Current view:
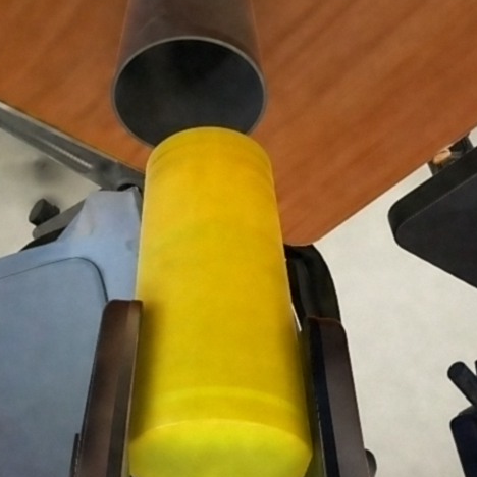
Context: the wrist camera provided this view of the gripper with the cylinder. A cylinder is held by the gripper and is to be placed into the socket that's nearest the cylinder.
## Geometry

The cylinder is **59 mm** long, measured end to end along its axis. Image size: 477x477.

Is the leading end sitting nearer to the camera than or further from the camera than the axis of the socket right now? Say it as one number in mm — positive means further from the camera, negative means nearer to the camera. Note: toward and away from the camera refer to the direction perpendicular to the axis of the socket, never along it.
-2

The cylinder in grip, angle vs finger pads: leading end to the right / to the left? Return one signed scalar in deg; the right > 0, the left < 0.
-2

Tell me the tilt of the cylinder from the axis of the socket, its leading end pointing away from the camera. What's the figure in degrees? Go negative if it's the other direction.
0
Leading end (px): [208, 172]
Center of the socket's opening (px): [188, 100]
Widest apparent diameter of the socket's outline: 148 px
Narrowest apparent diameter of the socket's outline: 113 px
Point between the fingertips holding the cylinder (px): [218, 334]
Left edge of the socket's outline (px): [114, 100]
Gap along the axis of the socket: 28 mm
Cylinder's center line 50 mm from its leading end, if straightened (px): [214, 399]
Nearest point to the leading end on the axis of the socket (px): [187, 177]
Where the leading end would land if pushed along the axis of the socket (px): [206, 94]
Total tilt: 0 degrees
